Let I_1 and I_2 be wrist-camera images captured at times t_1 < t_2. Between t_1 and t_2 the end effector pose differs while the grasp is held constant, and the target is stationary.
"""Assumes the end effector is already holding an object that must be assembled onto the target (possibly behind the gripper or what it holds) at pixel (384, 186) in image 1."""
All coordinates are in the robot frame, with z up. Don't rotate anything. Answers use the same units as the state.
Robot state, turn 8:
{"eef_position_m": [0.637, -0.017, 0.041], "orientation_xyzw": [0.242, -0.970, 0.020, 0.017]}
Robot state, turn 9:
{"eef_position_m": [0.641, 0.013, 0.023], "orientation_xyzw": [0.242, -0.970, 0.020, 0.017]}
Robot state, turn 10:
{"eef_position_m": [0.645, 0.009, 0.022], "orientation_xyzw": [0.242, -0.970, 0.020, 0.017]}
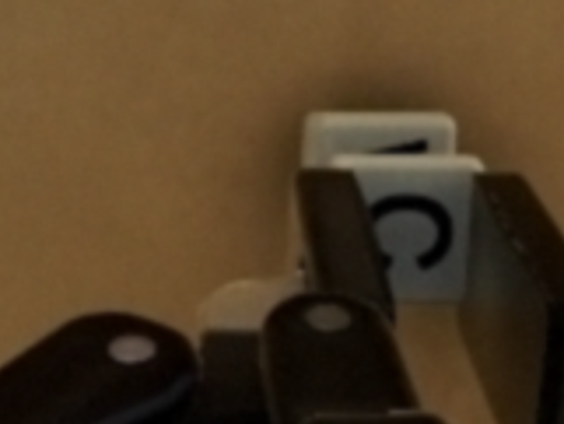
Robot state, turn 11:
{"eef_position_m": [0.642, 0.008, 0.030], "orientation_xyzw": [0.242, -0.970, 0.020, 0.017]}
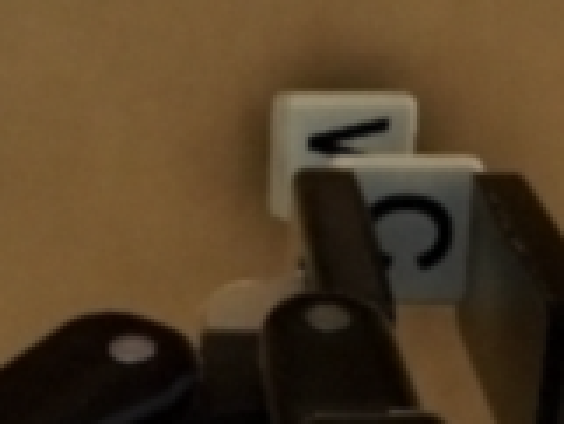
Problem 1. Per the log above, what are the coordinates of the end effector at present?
[0.642, 0.008, 0.030]
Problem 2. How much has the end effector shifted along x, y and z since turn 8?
[0.005, 0.025, -0.011]
